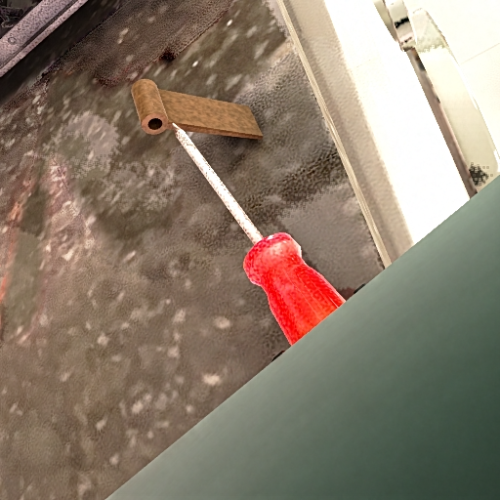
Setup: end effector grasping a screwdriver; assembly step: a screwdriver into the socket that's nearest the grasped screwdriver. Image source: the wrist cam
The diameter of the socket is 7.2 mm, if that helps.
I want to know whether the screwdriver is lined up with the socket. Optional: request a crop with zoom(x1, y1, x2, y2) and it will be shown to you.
zoom(120, 70, 220, 170)
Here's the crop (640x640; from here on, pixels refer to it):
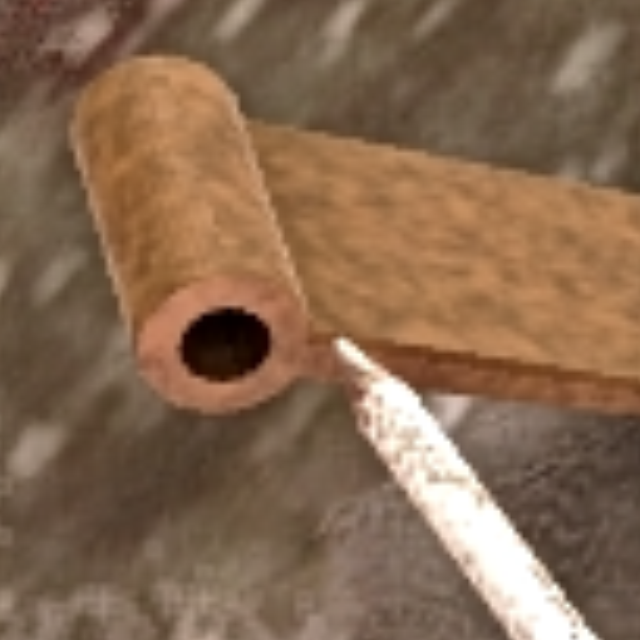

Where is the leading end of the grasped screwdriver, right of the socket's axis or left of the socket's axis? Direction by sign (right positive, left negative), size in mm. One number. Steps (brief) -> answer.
Leading end at [339, 346], socket at [225, 345]
Gap along the axis ≈ 1.4 mm
Pushed straight in, it lands at [335, 334]
Its miss has a component of 107.4 px right
Scale that way ≈ 12.85 px/mm
Offset = 107.4 / 12.85 = 8.4 mm
Final answer: 8.4

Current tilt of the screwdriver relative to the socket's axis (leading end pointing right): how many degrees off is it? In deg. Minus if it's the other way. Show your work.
Leading end at [339, 346]
30 mm back along its center line: [507, 578]
If it were straight, that would be at [435, 623]
The difference has a component of 82.1 px right
At about 13.66 px/mm, that's 82.1 / 13.66 = 6.0 mm
Its rear end leans asin(6.0 / 30) = 12° that way, so its leading end points left
Final answer: -12

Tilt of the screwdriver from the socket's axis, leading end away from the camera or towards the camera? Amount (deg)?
Away, 3 deg

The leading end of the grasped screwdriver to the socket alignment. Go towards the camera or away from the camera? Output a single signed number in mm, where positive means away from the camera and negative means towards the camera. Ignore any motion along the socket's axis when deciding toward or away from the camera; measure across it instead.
-2.1

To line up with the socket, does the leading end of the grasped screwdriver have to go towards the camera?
Yes
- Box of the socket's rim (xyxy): [178, 307, 272, 382]
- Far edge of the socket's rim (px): [237, 379]
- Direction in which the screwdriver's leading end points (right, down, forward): [-0.50, -0.71, 0.51]
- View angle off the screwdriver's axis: 42 deg
